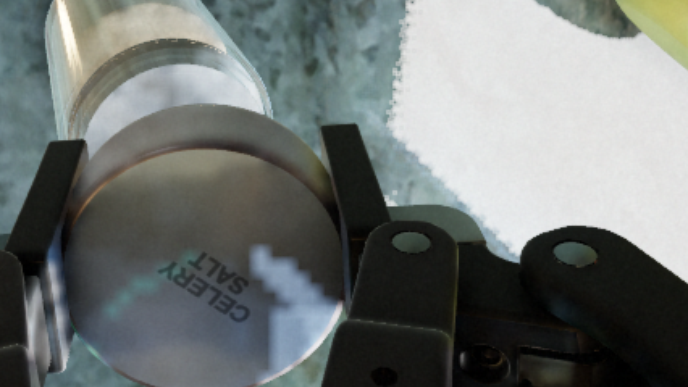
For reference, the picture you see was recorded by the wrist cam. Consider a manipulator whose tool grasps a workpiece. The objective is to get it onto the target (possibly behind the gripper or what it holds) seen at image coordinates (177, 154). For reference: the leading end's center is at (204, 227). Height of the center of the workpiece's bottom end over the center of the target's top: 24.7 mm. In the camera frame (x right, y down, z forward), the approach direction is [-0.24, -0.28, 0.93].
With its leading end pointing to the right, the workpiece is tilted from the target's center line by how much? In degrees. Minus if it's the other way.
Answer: 12
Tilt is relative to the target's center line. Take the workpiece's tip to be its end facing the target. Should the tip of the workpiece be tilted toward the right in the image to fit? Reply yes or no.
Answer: no
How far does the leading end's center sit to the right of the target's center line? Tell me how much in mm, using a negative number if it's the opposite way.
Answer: -0.7
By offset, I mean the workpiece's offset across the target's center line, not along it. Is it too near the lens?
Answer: No
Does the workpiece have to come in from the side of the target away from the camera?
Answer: Yes
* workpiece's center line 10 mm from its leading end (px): (203, 260)
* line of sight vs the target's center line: 28°
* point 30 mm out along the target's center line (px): (211, 234)
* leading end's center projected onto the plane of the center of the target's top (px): (177, 163)
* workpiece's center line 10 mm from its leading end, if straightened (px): (217, 259)
